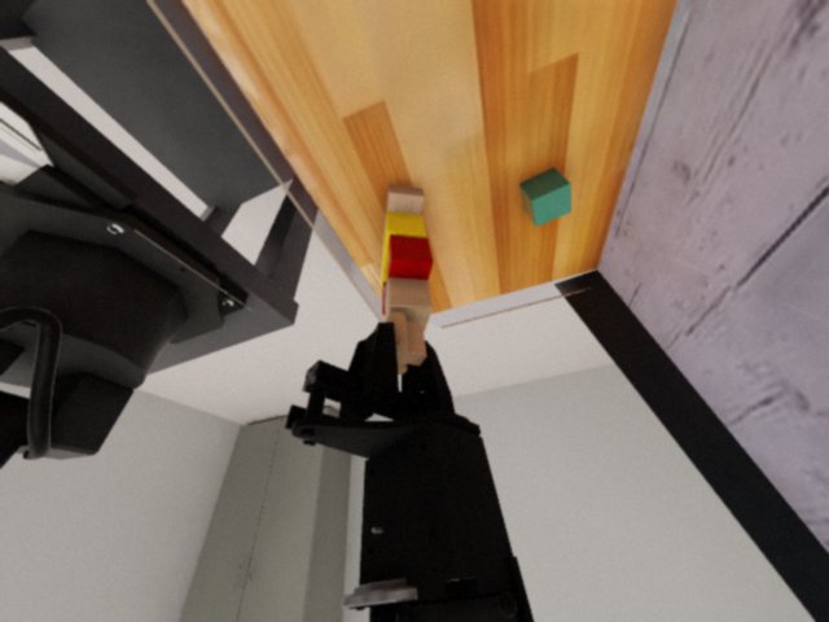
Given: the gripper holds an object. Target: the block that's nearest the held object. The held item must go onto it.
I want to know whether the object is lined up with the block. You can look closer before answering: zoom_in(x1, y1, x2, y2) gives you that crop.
zoom_in(310, 260, 440, 390)
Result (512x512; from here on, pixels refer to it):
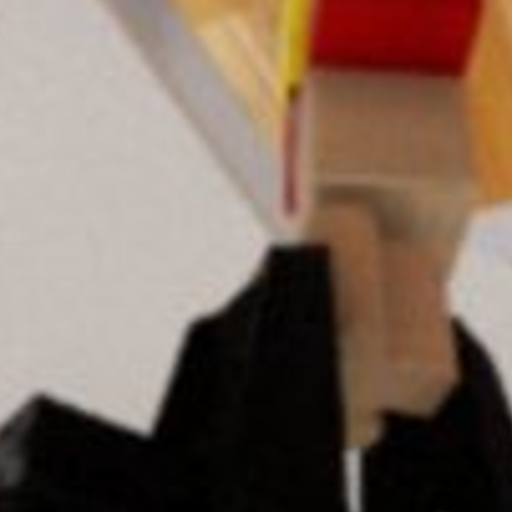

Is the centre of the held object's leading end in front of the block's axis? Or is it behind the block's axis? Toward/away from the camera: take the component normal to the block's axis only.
In front

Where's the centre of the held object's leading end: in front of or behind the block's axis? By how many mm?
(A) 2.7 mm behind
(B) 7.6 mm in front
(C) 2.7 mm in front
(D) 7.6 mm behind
C

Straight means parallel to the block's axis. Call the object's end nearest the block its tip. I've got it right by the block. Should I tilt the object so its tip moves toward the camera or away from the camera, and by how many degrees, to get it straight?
Tip toward the camera, 6.4°

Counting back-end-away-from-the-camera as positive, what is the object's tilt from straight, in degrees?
-6.4 degrees

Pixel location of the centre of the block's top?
(386, 239)

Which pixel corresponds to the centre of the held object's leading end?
(342, 270)

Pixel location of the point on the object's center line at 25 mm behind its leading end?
(346, 392)

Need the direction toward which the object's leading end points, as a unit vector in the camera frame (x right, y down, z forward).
[-0.07, -0.69, 0.72]

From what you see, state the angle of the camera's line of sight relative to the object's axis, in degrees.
47.6°

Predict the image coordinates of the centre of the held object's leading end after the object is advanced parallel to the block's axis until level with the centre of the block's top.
(340, 233)

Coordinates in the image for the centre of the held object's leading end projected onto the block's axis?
(390, 275)
